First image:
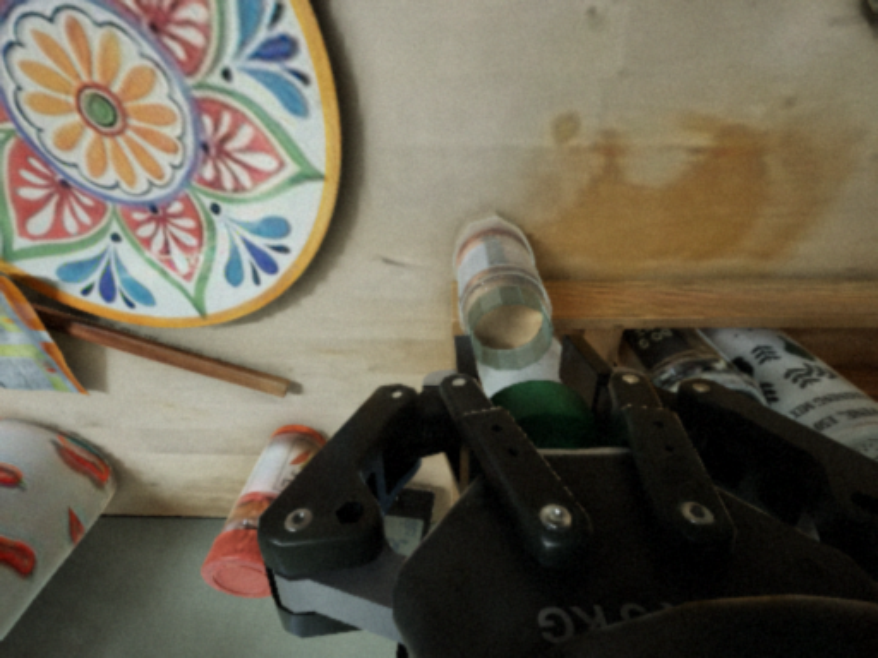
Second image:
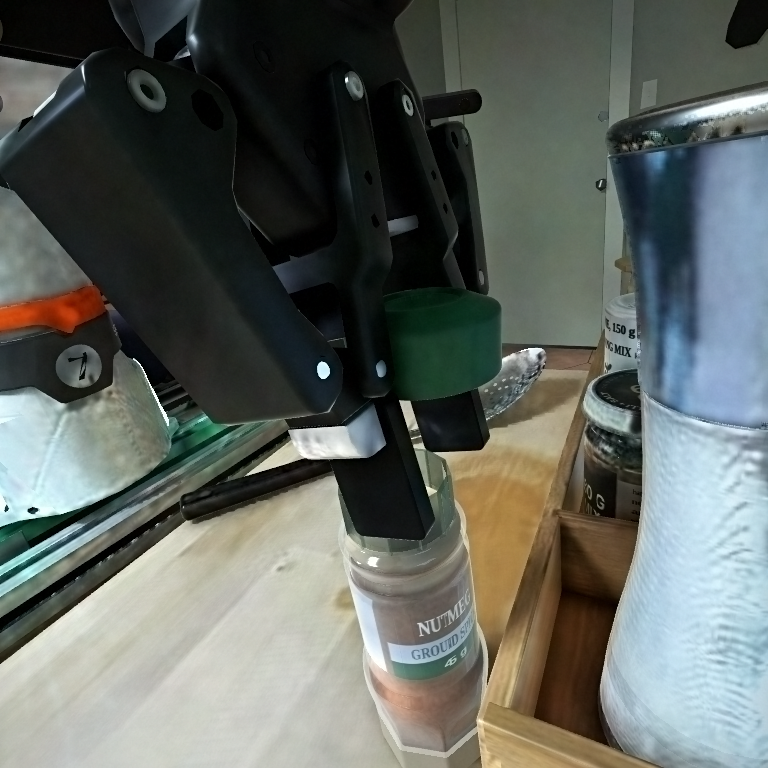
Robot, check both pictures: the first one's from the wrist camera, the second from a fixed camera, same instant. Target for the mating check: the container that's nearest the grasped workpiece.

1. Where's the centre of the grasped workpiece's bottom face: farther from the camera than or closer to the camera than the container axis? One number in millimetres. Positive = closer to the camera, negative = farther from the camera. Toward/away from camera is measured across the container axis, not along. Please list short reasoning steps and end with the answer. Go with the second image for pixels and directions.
The second image: leading end at (426, 370), container at (393, 476)
The first image: leading end at (532, 422), container at (510, 338)
Let g be the gap along the axis, d the offset away from the second image's camera, and s the offset to the right in the second image
s ≈ 13.7 mm
In the second image it looks 26.2 mm out along the axis: 0.84 g + 0.54 d - 0.03 s = 26.2
In the first image it looks 0.3 mm across the axis (right is positive): 0.97 d + 0.23 s = 0.3
Solving: g = 33.6 mm, d = -2.9 mm
=> 2.9
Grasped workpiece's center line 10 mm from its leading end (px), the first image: (537, 444)
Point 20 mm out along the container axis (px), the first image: (518, 368)
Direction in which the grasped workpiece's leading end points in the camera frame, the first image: [0.01, -0.55, 0.84]
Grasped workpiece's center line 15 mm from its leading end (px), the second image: (419, 315)
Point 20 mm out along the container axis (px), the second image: (383, 417)
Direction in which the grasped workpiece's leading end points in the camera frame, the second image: [0.14, 0.92, 0.37]
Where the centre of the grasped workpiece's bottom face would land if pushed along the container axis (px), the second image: (439, 475)
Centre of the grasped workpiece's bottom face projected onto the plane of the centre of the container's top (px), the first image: (517, 364)
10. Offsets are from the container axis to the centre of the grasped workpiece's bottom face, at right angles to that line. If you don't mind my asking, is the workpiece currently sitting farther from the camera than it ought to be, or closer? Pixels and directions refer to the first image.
farther
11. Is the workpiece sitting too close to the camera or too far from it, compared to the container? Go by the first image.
Too far
